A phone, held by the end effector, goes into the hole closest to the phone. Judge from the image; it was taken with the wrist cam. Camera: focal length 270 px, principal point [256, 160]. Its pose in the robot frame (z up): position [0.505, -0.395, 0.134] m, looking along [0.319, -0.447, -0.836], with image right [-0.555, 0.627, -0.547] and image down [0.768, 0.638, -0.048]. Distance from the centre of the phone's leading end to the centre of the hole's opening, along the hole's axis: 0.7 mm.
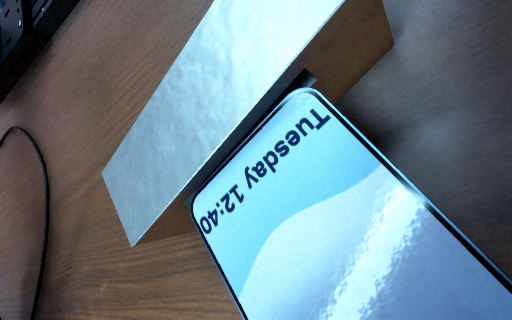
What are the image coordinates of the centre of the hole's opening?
[244, 147]
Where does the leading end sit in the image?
[242, 148]
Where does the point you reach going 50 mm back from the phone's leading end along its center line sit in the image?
[316, 250]
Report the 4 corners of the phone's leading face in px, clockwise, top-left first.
[295, 85], [303, 92], [201, 197], [189, 197]
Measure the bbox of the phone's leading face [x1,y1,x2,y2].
[189, 85, 303, 197]
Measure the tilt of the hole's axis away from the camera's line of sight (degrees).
63 degrees
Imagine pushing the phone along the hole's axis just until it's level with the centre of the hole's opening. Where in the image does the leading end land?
[242, 146]
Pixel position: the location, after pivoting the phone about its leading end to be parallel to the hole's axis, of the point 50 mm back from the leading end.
[316, 250]
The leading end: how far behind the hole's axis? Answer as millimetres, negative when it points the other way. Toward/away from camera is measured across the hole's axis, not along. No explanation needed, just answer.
-1
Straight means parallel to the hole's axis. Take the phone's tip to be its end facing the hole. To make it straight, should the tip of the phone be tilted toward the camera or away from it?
The tip should be tilted 2° toward the camera.
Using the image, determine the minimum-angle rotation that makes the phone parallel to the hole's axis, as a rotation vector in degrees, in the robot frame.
[-2, 0, -1]
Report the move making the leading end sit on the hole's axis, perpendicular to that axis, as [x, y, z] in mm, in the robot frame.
[0.0, 0.0, -1.6]
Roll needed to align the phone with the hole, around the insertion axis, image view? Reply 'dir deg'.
ccw 5
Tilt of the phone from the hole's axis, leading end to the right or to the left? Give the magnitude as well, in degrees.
0 degrees
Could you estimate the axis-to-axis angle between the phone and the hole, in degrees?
2 degrees
